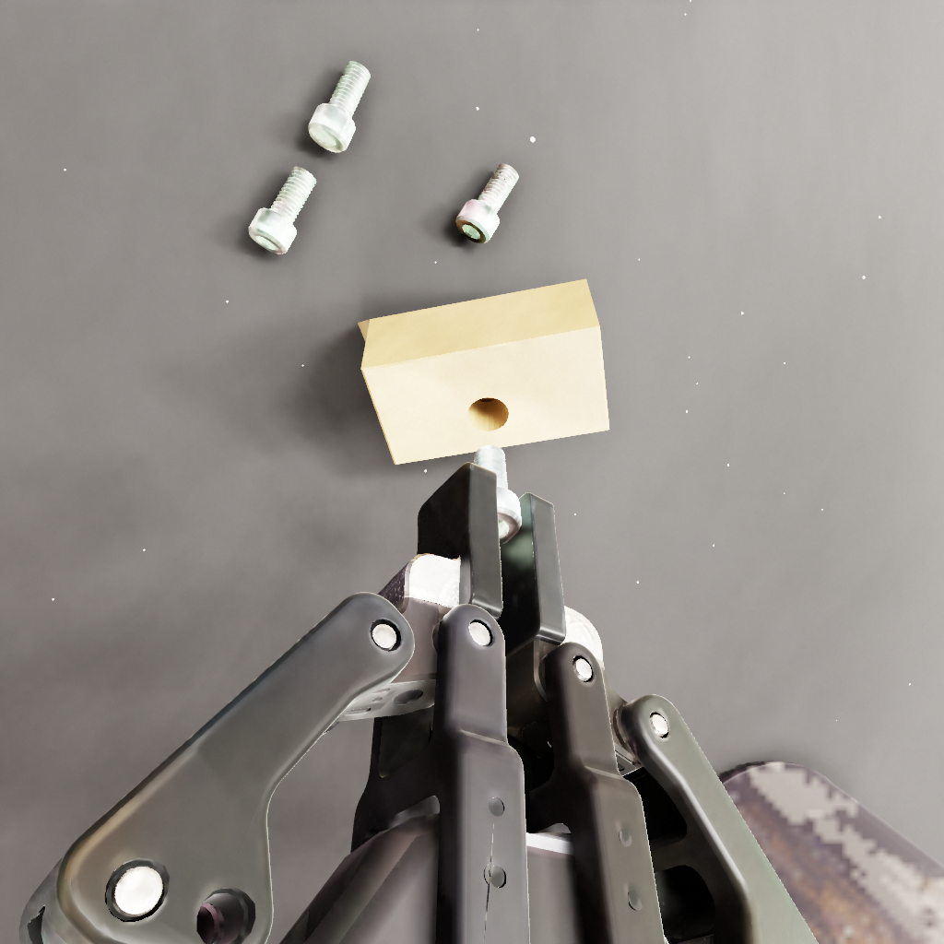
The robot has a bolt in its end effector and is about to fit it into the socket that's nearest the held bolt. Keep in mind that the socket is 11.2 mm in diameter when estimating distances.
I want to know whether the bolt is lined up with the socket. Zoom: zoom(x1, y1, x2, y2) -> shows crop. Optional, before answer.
zoom(420, 360, 550, 490)
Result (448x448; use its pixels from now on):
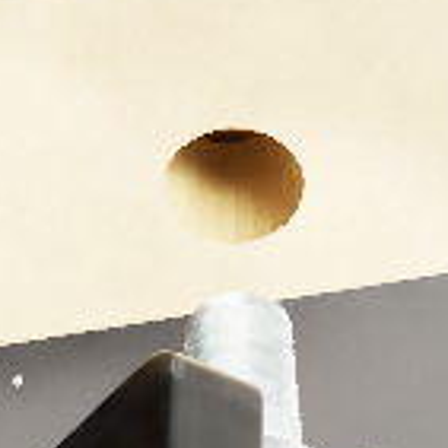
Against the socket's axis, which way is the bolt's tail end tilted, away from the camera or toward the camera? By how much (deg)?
Away, 1.6 degrees
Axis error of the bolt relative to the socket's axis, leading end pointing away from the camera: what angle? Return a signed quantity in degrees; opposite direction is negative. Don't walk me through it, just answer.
-1.6
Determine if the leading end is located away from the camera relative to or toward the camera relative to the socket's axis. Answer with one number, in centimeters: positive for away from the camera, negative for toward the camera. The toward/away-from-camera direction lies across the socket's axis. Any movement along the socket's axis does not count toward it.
-0.35
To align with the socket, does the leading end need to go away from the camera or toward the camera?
Away
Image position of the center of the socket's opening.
[233, 187]
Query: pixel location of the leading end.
[238, 332]
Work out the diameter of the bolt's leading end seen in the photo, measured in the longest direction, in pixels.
107 px
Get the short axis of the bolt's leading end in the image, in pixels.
80 px
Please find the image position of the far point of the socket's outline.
[236, 243]
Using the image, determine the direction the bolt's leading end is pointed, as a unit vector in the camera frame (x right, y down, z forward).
[-0.03, -0.68, 0.74]
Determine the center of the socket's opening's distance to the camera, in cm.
19.8 cm
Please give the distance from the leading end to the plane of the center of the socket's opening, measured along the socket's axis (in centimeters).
2.19 cm
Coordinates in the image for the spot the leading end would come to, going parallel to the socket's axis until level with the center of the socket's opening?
[229, 151]
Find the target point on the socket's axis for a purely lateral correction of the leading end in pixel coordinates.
[242, 369]
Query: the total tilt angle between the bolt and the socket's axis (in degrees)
1.7 degrees
